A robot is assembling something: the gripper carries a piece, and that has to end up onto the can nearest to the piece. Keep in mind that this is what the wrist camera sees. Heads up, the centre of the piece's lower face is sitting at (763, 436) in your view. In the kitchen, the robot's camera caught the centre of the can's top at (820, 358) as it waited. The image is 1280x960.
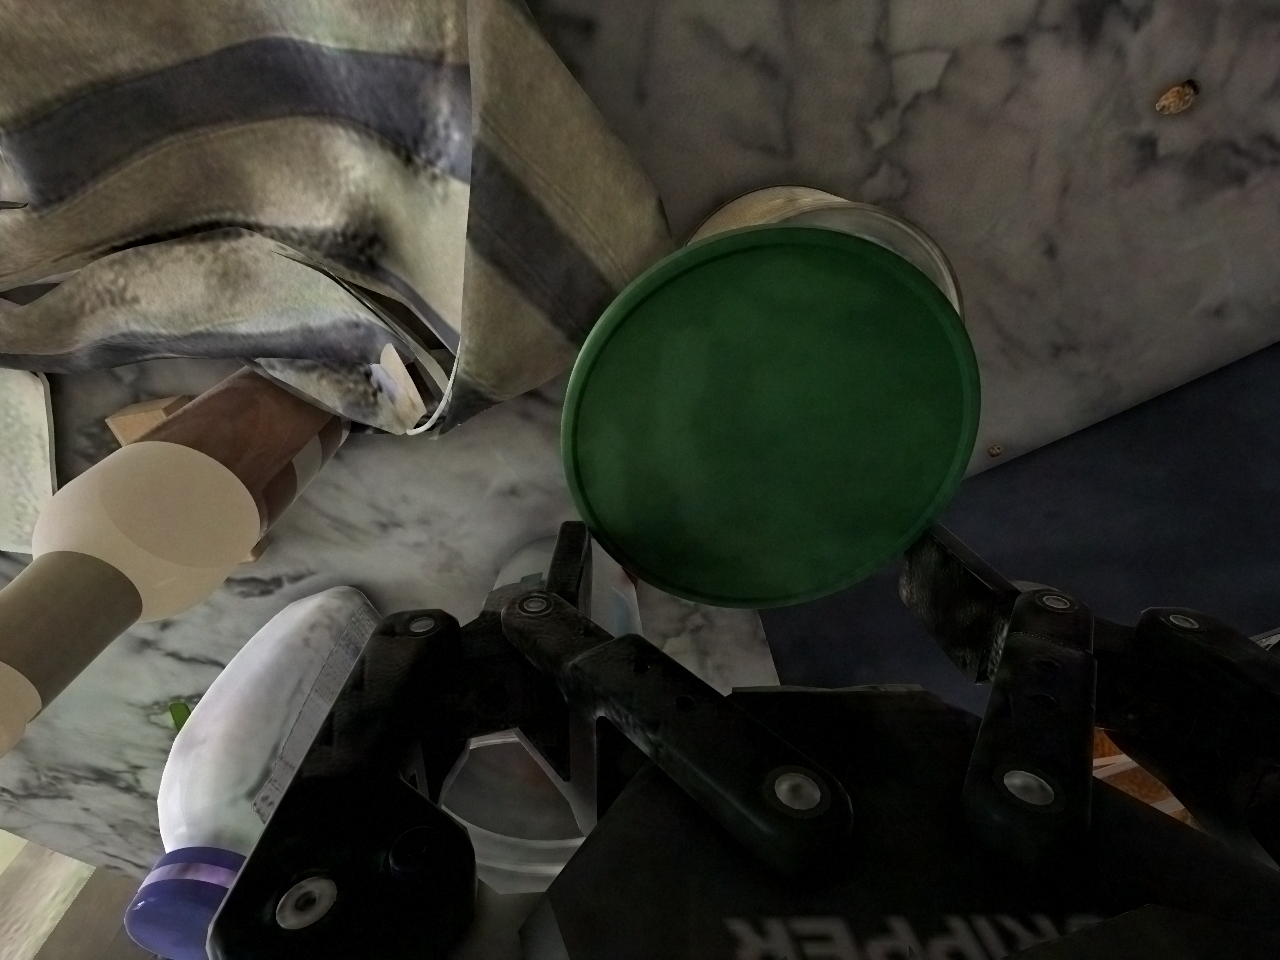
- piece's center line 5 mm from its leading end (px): (767, 446)
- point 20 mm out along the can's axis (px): (840, 383)
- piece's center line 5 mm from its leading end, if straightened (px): (767, 446)

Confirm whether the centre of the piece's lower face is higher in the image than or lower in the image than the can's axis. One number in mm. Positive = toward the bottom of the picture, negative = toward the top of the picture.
1

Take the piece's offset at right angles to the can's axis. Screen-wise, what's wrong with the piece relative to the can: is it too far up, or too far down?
It's too far down on the screen.

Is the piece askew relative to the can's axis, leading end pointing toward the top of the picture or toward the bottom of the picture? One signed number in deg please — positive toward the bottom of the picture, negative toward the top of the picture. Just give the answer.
1
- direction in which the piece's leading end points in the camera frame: [-0.02, -0.49, 0.87]
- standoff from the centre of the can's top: 50 mm
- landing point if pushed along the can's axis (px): (730, 361)

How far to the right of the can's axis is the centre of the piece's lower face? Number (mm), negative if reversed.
-27

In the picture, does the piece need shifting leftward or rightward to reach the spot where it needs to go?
It needs shifting rightward.
